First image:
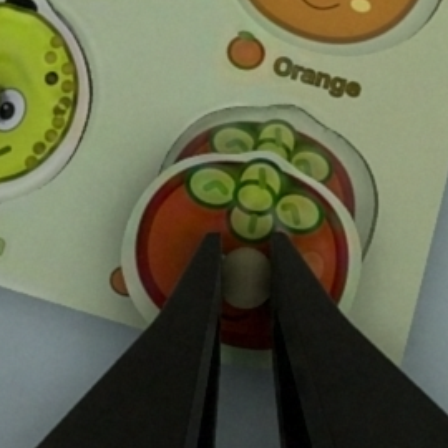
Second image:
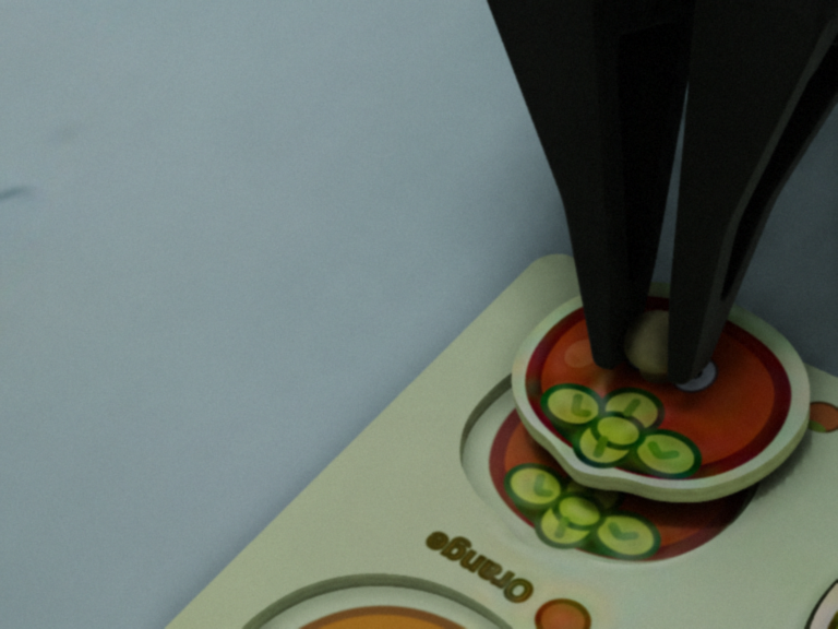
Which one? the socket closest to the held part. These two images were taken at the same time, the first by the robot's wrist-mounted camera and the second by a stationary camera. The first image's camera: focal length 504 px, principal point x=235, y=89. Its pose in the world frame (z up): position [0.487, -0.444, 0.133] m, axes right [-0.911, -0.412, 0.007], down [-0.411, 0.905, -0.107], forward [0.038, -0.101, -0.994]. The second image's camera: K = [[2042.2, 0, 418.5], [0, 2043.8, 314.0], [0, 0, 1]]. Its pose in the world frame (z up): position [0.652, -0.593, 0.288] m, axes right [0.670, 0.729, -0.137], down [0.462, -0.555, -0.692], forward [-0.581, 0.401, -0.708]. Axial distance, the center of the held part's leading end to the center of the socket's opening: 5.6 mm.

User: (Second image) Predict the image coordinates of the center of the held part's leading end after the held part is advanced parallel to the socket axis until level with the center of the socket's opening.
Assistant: x=661, y=416

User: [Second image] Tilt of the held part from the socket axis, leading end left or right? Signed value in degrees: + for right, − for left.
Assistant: -0.4

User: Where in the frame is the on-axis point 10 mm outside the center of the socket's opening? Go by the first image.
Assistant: x=268, y=209

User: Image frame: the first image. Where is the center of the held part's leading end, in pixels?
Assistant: x=241, y=251

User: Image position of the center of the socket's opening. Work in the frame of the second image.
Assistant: x=610, y=450

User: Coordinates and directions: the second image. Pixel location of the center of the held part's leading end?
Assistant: x=659, y=396

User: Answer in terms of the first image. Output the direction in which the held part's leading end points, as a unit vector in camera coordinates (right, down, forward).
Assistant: [0.00, 0.11, 0.99]

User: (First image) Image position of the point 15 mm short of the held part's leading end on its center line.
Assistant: x=241, y=267

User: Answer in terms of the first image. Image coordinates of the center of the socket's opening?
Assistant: x=266, y=204

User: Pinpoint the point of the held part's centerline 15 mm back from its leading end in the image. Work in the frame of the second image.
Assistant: x=655, y=339

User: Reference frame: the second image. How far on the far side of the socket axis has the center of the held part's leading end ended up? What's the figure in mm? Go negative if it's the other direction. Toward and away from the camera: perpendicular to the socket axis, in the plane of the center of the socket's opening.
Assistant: +7.0

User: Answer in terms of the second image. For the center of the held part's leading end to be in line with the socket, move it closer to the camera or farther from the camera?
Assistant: Closer

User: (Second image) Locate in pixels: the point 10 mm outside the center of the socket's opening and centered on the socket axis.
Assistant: x=606, y=414

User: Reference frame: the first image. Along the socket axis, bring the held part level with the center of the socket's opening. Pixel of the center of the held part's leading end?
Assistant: x=240, y=246

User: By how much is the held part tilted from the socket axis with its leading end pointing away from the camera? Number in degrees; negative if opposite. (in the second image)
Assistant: +0.6

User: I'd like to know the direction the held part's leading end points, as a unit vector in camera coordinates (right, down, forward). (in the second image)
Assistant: [0.13, 0.69, 0.72]
